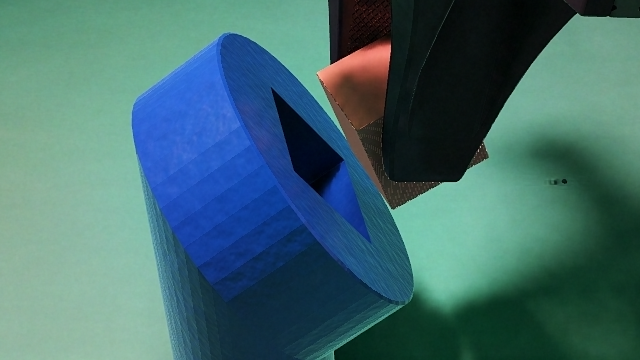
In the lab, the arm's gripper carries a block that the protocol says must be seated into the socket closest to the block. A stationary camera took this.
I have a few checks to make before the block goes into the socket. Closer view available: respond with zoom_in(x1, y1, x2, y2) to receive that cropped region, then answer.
zoom_in(170, 30, 470, 330)
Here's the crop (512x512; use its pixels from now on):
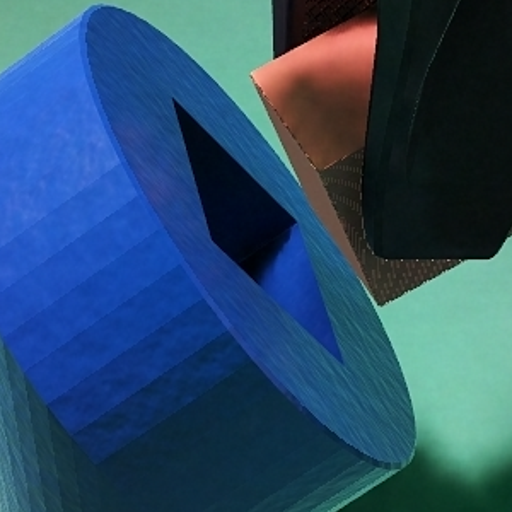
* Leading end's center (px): (313, 190)
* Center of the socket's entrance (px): (257, 230)
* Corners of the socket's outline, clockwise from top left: (171, 95), (297, 221), (345, 367), (211, 240)
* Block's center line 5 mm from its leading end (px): (341, 174)
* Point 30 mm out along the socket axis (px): (414, 122)
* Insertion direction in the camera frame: [-0.80, 0.55, 0.26]
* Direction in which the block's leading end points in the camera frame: [-0.88, 0.48, -0.05]
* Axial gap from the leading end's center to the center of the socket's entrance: 10.3 mm
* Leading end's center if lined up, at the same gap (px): (310, 194)
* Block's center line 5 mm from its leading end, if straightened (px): (339, 172)
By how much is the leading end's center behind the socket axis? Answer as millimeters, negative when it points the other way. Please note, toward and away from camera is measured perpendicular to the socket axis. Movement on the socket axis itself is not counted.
3.3
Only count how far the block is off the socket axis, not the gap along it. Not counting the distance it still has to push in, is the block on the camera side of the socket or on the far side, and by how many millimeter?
On the far side, 3.3 mm.
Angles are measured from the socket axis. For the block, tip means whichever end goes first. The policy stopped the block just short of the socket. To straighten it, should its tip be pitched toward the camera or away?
Its tip should be pitched away from the camera.
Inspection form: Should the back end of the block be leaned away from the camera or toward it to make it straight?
The back end should be leaned 18° toward the camera.
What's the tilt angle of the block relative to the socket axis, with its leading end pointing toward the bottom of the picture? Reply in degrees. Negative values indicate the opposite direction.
-6
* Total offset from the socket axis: 3.3 mm
